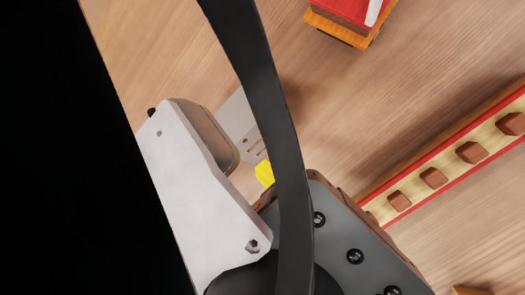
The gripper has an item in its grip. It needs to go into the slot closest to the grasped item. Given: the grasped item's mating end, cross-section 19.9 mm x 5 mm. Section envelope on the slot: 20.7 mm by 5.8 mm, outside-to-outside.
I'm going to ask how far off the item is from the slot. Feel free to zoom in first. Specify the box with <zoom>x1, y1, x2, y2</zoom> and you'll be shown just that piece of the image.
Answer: <zoom>210, 110, 310, 210</zoom>
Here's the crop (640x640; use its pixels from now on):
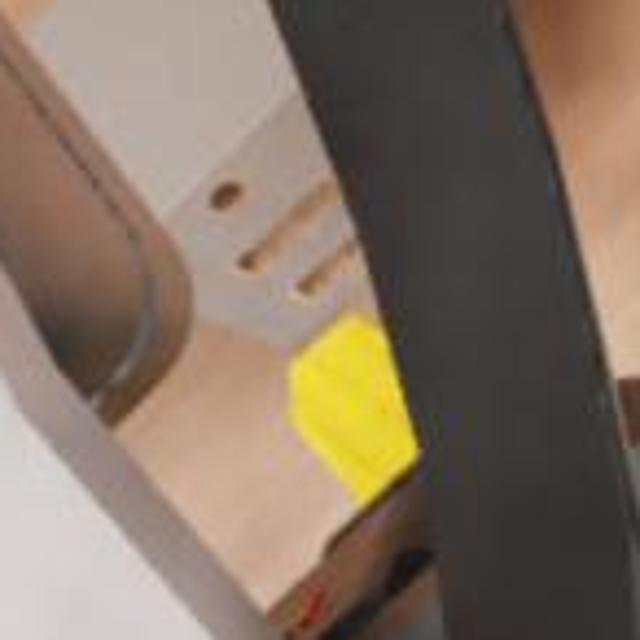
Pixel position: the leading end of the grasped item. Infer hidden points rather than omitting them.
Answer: (323,341)
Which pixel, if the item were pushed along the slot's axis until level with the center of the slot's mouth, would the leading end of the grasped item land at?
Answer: (268,238)
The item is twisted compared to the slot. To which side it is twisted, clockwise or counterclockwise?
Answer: Clockwise
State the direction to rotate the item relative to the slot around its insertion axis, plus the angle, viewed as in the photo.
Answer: counterclockwise, 9°
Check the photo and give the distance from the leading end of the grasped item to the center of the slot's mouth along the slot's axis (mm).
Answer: 21.2
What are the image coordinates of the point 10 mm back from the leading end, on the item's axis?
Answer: (357,391)
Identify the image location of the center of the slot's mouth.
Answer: (290,226)
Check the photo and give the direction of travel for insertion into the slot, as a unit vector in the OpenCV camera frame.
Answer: [-0.40, -0.70, 0.59]
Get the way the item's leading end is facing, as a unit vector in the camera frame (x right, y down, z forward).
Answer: [-0.48, -0.67, 0.57]
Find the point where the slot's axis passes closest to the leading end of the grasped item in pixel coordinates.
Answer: (346,328)
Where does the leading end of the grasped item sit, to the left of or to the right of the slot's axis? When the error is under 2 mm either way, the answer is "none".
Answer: left
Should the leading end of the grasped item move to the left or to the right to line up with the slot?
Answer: right
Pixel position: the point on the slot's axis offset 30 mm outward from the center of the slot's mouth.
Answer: (372,374)
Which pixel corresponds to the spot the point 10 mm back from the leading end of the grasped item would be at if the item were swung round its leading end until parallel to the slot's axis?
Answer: (352,394)
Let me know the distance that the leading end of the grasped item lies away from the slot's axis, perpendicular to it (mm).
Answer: 3.8
